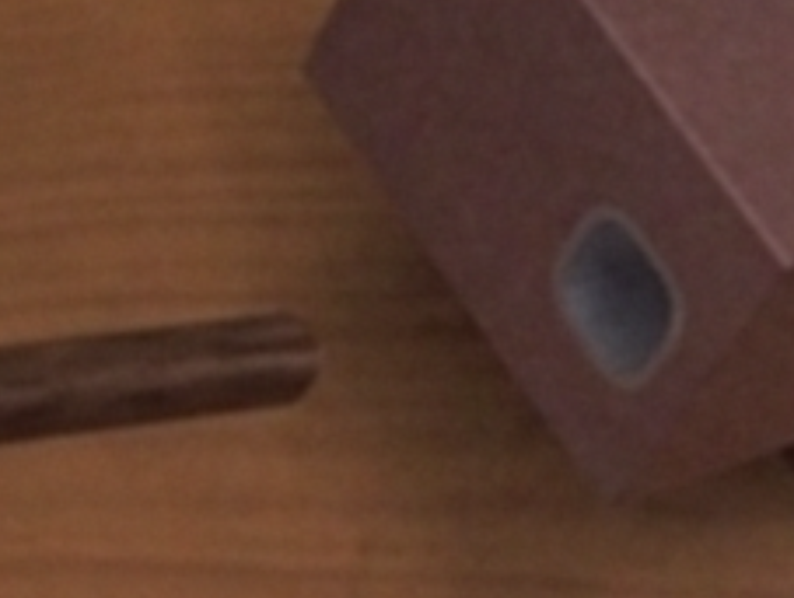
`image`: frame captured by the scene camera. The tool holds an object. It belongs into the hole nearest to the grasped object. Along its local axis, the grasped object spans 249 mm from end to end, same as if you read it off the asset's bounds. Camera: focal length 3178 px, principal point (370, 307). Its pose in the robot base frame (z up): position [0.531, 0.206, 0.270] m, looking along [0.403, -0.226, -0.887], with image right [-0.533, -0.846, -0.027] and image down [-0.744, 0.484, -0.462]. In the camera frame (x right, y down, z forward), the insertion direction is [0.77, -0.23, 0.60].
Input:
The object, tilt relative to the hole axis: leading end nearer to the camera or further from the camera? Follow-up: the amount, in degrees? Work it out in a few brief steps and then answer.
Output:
If it were straight, the object would be seen about 55° from end-on
It's seen about 57° from end-on
Its back end leans 57 - 55 = 2° further from the camera, so its leading end points nearer to the camera
=> 2° nearer
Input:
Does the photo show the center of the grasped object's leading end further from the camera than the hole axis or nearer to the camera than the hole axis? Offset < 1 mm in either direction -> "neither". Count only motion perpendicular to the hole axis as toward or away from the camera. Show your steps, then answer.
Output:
Leading end at (298, 357), hole at (616, 298)
Gap along the axis ≈ 35.1 mm
Pushed straight in, it lands at (647, 251)
Its miss has a component of 43.6 px nearer to the camera
Scale that way ≈ 8.34 px/mm
Offset = 43.6 / 8.34 = 5.2 mm
=> nearer
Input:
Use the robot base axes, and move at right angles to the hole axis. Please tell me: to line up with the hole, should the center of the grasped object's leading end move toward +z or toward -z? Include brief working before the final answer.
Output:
Move toward the bottom of the picture ≈ 2.8 mm, along [-0.87, 0.22, -0.44]
Move further from the camera ≈ 5.2 mm, along [0.49, 0.39, -0.78]
z: 2.8 × -0.44 + 5.2 × -0.78 = -5.3 mm
=> -z
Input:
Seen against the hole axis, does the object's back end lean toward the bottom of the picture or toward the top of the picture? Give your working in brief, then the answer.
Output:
Leading end at (298, 357)
20 mm back along its center line: (56, 388)
If it were straight, that would be at (69, 426)
The difference has a component of 40.6 px toward the top of the picture
At about 14.61 px/mm, that's 40.6 / 14.61 = 2.8 mm
Its back end leans asin(2.8 / 20) = 8° that way, so its leading end points toward the bottom of the picture
=> up
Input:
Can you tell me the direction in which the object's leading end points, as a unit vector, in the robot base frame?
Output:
[-0.13, -0.87, -0.48]
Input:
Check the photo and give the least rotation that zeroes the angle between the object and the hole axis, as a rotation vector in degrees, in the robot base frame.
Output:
[-3, -3, 7]
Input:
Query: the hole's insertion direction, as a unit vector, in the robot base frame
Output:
[0.00, -0.90, -0.44]
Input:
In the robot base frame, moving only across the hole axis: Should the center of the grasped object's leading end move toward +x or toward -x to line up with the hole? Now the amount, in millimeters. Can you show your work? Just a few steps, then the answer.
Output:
Move toward the bottom of the picture ≈ 2.8 mm, along [-0.87, 0.22, -0.44]
Move further from the camera ≈ 5.2 mm, along [0.49, 0.39, -0.78]
x: 2.8 × -0.87 + 5.2 × 0.49 = 0.1 mm
=> 0.1 mm +x
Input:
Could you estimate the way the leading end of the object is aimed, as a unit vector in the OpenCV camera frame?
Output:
[0.82, -0.10, 0.57]
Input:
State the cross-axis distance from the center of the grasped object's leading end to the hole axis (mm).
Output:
5.9
